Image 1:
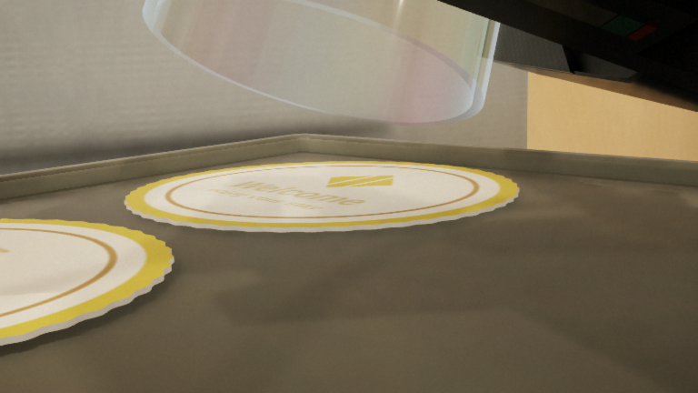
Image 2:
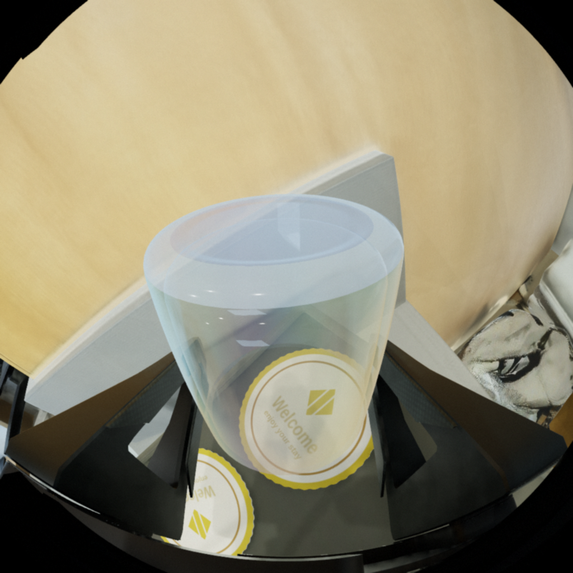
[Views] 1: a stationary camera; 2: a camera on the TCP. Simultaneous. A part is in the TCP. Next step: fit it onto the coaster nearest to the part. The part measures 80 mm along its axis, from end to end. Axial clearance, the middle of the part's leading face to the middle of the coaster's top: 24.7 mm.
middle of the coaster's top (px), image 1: x=322, y=187
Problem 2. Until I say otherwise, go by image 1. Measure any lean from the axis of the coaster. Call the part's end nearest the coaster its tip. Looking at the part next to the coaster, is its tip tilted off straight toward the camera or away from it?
Its tip is tilted off toward the camera.
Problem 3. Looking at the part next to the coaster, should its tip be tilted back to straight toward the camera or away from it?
Its tip should be tilted back away from the camera.
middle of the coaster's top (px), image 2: x=304, y=415
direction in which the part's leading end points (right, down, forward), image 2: [0.04, 0.84, 0.54]
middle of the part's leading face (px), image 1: x=313, y=66
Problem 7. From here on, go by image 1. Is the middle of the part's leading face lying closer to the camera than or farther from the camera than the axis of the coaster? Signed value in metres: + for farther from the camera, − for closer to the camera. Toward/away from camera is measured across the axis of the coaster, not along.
0.0030
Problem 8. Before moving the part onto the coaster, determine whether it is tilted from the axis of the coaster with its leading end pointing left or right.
left
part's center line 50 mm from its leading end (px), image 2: x=277, y=312
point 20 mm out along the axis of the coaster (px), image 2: x=291, y=408
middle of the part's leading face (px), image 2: x=285, y=399
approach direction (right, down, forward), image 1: [0.02, 0.98, 0.17]
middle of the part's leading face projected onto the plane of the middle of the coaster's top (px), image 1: x=316, y=185
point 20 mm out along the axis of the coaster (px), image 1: x=320, y=90
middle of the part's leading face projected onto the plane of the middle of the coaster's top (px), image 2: x=303, y=410
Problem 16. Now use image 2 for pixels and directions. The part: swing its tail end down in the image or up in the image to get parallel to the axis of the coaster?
down
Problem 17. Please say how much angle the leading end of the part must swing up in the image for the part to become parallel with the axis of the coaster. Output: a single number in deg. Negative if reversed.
16.9
